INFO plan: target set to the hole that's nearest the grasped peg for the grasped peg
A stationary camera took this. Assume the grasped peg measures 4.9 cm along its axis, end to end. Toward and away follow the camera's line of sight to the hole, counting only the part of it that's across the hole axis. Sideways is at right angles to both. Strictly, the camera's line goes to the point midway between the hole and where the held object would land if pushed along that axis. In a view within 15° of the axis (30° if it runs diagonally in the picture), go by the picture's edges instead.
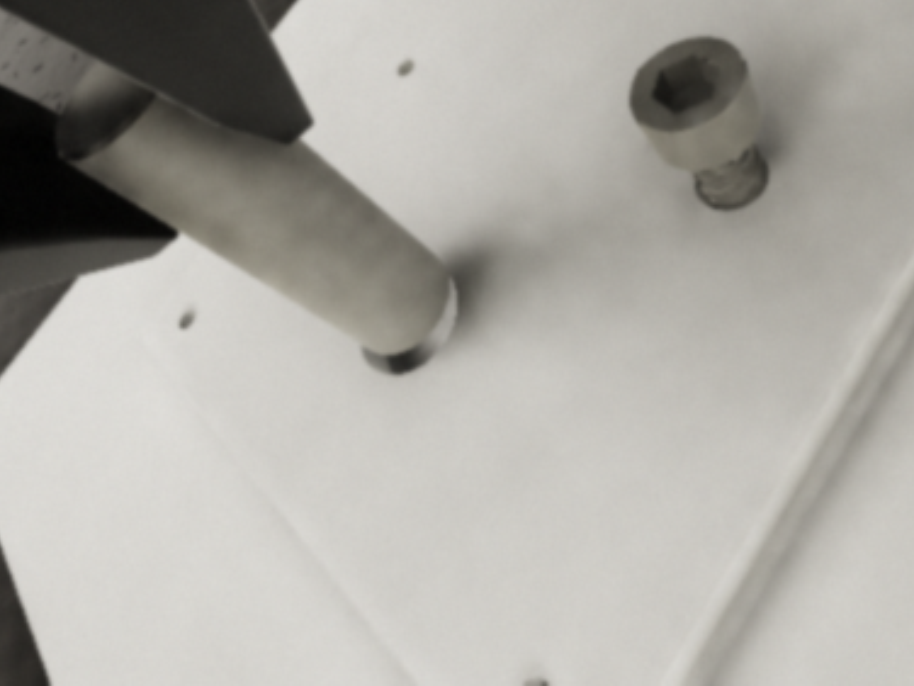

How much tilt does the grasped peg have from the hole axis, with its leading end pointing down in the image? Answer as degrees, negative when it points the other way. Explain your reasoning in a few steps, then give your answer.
Leading end at (403,302)
30 mm back along its center line: (254,192)
If it were straight, that would be at (252,196)
The difference has a component of 4.5 px up in the image
At about 8.9 px/mm, that's 4.5 / 8.9 = 0.5 mm
Its rear end leans asin(0.5 / 30) = 1° that way, so its leading end points down in the image
So: 1
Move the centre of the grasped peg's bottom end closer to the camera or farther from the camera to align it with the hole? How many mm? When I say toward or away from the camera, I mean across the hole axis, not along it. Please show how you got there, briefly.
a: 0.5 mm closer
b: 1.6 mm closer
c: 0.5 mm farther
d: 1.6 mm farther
Leading end at (403,302), hole at (406,317)
Gap along the axis ≈ 3.9 mm
Pushed straight in, it lands at (419,313)
Its miss has a component of 8.1 px closer to the camera
Scale that way ≈ 4.97 px/mm
Offset = 8.1 / 4.97 = 1.6 mm
So: d
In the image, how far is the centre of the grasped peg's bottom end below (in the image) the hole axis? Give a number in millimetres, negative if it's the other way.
-1.5
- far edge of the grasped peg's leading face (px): (372,281)
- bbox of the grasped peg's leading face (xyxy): [358, 252, 451, 355]
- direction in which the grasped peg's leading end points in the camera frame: [0.49, 0.50, 0.72]
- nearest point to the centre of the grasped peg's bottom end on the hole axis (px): (391,306)
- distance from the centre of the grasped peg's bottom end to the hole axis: 2.2 mm
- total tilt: 1 deg
